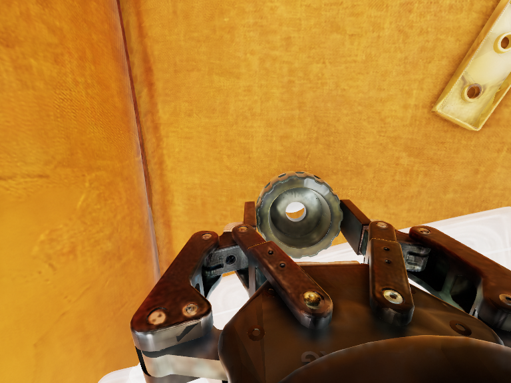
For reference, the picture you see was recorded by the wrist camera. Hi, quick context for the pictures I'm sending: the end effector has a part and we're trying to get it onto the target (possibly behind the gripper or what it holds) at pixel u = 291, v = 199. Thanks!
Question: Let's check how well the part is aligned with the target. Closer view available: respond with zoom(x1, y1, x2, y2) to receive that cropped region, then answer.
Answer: zoom(220, 130, 360, 270)
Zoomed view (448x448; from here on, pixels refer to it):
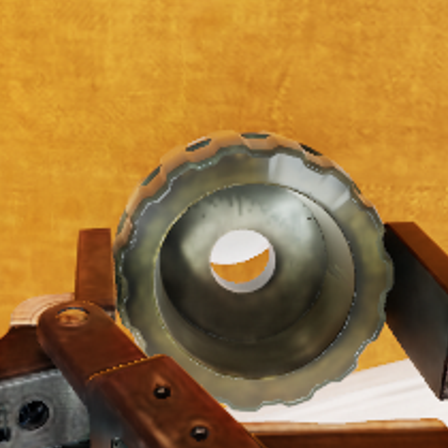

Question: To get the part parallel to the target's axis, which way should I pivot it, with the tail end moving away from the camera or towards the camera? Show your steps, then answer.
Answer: If it were straight, the part would be seen about 24° from end-on
It's seen about 14° from end-on
Its tail end leans 24 - 14 = 10° towards the camera, so its leading end points away from the camera
Answer: Away

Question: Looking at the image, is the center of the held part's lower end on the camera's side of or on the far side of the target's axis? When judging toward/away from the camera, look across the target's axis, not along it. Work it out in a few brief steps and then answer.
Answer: Leading end at (238, 252), target at (229, 221)
Gap along the axis ≈ 12.2 mm
Pushed straight on, it lands at (233, 234)
Its miss has a component of 13.1 px away from the camera
Scale that way ≈ 3.56 px/mm
Offset = 13.1 / 3.56 = 3.7 mm
Answer: Far side

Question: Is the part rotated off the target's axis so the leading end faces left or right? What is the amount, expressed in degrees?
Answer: 3° left

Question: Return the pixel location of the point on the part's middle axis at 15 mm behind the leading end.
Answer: (245, 266)

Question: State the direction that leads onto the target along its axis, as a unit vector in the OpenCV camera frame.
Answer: [0.05, -0.32, 0.94]
